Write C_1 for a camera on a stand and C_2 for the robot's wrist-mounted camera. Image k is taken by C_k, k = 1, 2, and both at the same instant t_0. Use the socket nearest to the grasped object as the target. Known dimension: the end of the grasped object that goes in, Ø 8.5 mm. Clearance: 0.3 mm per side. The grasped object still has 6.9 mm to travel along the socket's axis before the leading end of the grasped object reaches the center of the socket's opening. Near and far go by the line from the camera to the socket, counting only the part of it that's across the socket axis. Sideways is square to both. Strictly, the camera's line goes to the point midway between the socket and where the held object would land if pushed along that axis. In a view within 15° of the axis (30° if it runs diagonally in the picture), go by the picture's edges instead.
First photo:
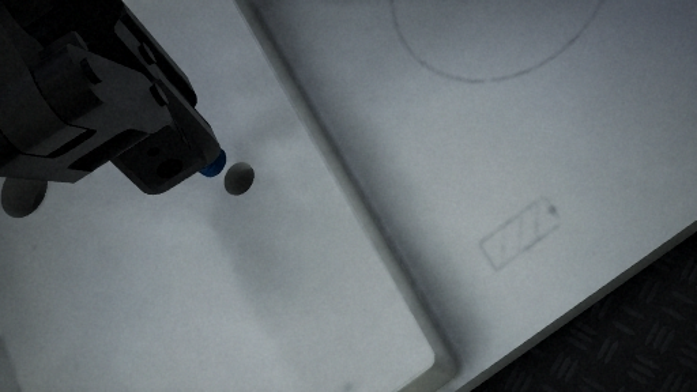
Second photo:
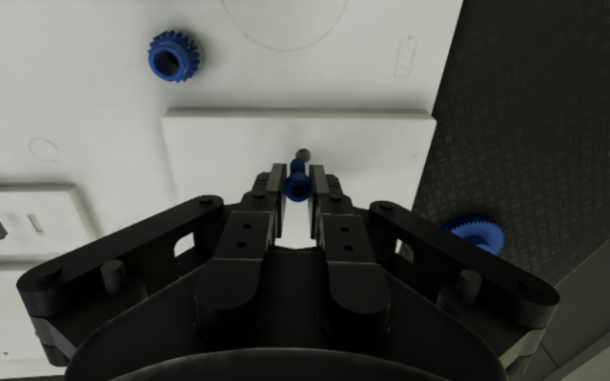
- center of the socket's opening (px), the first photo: (238, 178)
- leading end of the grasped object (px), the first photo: (213, 162)
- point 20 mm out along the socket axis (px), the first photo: (195, 152)
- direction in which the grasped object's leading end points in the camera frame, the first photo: [0.46, 0.38, 0.80]
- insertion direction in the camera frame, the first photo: [0.47, 0.31, 0.83]
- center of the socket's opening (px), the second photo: (303, 156)
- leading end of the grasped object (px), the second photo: (297, 164)
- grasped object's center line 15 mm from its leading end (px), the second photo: (297, 177)
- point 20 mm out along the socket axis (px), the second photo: (306, 173)
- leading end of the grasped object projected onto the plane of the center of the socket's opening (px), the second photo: (296, 158)
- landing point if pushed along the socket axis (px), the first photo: (228, 171)
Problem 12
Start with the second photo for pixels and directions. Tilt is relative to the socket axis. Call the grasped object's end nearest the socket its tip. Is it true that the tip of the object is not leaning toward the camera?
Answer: Yes
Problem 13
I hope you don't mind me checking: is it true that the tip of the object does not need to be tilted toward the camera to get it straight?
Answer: No
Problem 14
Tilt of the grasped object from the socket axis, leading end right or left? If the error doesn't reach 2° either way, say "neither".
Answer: right
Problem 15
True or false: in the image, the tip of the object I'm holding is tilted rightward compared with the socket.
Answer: True
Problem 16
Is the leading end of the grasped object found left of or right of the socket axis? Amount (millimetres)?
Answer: left, 4 mm
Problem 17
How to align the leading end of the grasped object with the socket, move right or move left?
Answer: right
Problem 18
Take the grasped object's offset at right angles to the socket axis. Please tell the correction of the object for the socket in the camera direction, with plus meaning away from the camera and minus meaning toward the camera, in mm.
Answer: -1 mm
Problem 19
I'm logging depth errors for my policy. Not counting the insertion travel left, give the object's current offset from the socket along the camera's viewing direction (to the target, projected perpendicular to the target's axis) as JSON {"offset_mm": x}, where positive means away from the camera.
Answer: {"offset_mm": 1}
